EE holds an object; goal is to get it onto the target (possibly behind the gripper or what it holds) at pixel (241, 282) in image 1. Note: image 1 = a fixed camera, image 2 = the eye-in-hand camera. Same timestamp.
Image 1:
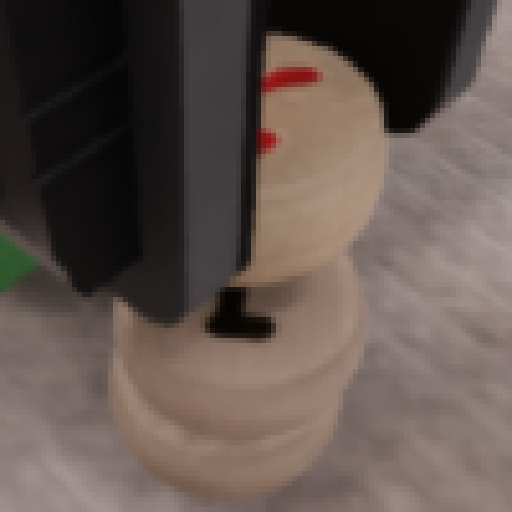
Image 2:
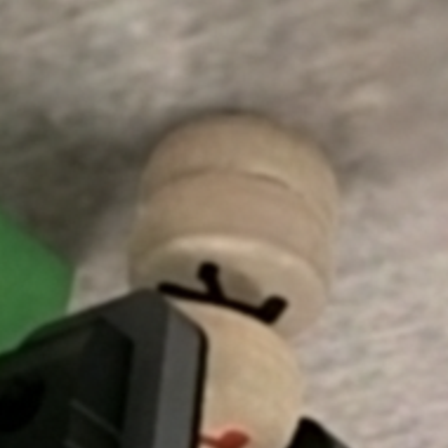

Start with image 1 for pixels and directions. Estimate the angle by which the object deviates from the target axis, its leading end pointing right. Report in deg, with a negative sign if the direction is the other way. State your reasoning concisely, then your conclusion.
Leading end at [239, 201]
10 mm back along its center line: [236, 101]
If it were straight, that would be at [242, 104]
The difference has a component of 6.8 px left
At about 12.51 px/mm, that's 6.8 / 12.51 = 0.5 mm
Its rear end leans asin(0.5 / 10) = 3° that way, so its leading end points right
Answer: 3

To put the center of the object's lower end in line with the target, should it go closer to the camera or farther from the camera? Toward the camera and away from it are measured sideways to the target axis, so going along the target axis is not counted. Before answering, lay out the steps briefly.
Image 1: leading end at [239, 201], target at [241, 282]
Image 2: leading end at [197, 352], target at [226, 300]
Let g be the gap along the axis, d the offset away from image 1's camera, and s the offset to the right in image 1
s ≈ -0.6 mm
In image 1 it looks 7.2 mm out along the axis: 0.69 g + 0.72 d = 7.2
In image 2 it looks -2.8 mm across the axis (right is positive): -0.98 d + 0.21 s = -2.8
Solving: g = 7.6 mm, d = 2.7 mm
Answer: closer

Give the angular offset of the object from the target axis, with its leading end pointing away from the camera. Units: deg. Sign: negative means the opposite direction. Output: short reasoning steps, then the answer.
If it were straight, the object would be seen about 49° from end-on
It's seen about 51° from end-on
Its rear end leans 51 - 49 = 2° farther from the camera, so its leading end points closer to the camera
Answer: -2
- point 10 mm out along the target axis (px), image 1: [245, 200]
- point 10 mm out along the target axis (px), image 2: [219, 373]
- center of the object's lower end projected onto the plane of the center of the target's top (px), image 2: [202, 298]
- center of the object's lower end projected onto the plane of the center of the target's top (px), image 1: [236, 261]
